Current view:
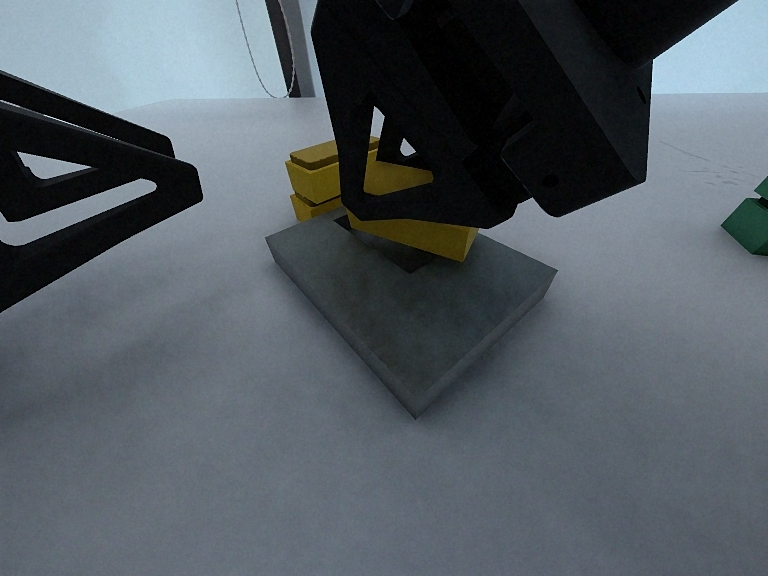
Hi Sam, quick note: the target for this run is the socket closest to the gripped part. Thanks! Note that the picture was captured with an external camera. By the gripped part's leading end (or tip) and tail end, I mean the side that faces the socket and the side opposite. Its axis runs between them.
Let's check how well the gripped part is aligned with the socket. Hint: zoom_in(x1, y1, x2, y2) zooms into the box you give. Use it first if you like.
zoom_in(240, 30, 610, 400)
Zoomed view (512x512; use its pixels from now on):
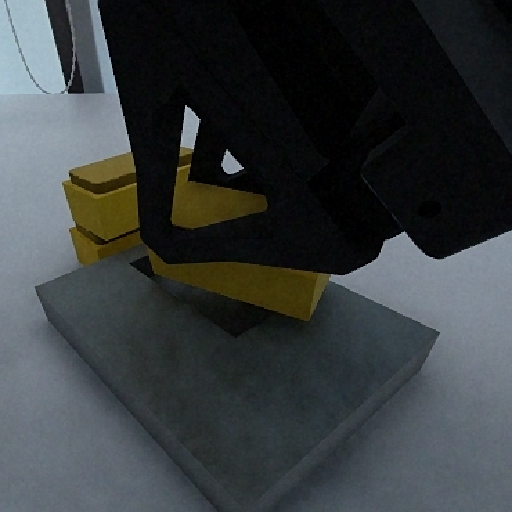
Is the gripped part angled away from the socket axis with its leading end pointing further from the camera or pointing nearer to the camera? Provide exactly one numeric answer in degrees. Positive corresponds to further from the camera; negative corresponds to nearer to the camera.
10
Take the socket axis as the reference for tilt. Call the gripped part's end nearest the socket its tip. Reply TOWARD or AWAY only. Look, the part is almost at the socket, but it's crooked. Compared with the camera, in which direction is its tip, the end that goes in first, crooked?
AWAY
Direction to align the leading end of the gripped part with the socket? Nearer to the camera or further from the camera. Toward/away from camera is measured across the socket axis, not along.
Further
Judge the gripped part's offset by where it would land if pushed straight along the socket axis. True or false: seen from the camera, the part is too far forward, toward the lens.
True
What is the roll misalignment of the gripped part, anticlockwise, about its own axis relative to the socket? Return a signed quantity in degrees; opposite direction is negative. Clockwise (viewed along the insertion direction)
20
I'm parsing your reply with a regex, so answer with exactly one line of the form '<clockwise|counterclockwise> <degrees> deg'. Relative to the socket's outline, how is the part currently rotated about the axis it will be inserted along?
counterclockwise 20 deg
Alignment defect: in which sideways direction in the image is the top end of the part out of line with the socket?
Left
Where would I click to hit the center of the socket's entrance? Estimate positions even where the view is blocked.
(209, 277)
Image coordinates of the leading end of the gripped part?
(242, 268)
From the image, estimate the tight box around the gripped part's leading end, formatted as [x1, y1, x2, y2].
[153, 228, 336, 321]
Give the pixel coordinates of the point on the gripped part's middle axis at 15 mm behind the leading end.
(241, 236)
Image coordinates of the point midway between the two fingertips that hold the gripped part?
(179, 223)
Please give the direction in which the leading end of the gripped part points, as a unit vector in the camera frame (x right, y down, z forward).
[0.11, 0.58, 0.81]
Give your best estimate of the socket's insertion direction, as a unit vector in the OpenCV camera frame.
[0.05, 0.71, 0.70]
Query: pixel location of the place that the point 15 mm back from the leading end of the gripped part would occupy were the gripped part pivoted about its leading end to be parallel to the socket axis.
(243, 232)
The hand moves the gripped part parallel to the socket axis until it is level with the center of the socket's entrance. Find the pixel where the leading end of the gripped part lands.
(242, 283)
